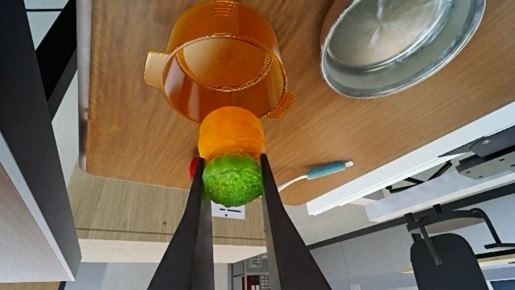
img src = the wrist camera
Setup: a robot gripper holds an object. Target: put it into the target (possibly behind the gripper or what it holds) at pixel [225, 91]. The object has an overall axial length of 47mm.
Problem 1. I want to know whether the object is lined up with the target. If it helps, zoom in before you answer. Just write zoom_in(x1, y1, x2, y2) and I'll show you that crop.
zoom_in(110, 0, 370, 260)
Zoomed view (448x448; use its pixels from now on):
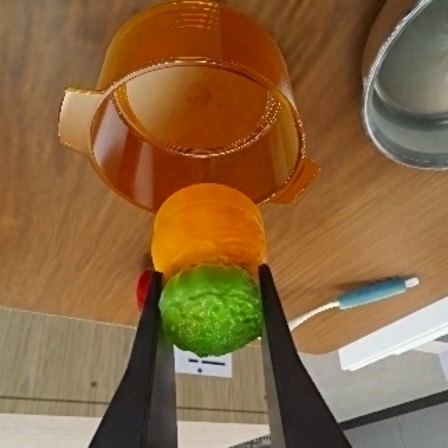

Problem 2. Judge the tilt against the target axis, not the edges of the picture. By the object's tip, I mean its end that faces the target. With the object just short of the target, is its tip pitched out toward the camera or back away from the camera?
Back away from the camera

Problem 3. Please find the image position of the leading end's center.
(210, 229)

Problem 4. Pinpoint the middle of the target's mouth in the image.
(197, 157)

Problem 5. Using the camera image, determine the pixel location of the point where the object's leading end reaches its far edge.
(209, 270)

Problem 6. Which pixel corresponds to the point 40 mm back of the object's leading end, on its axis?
(209, 313)

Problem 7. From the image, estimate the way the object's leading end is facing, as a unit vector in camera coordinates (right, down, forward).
[-0.08, -0.62, 0.78]

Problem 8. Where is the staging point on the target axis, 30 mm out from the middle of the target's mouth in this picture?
(197, 218)

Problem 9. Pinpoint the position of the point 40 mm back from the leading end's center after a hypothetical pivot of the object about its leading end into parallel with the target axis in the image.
(211, 338)

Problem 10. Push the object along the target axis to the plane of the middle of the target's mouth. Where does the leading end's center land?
(209, 157)
